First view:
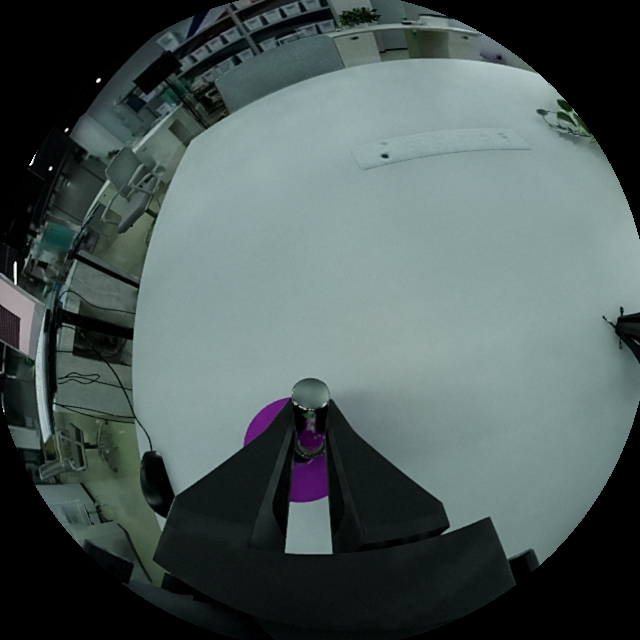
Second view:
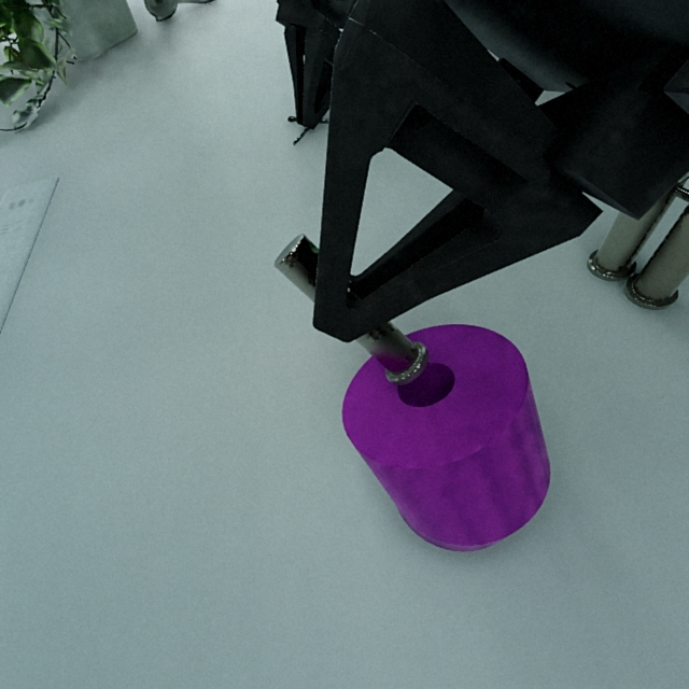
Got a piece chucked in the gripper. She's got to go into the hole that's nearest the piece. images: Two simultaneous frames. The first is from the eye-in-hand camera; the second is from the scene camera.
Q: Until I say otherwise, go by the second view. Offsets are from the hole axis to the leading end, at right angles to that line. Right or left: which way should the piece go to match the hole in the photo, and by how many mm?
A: Right, 3 mm
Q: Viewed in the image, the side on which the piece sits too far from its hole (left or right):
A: Left
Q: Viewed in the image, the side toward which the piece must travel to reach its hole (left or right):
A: Right
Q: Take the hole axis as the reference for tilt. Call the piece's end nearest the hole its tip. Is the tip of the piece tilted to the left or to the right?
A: The tip is tilted to the right.
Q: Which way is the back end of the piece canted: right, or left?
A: It's canted left.
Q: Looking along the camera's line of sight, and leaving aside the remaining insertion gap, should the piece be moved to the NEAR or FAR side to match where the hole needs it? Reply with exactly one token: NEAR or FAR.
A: NEAR
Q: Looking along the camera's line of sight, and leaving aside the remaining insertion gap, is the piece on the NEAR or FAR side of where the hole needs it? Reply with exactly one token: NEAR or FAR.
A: FAR
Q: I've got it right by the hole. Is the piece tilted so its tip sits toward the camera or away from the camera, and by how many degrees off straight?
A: Tip toward the camera, 4°
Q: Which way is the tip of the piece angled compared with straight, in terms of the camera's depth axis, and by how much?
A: Toward the camera, 4°
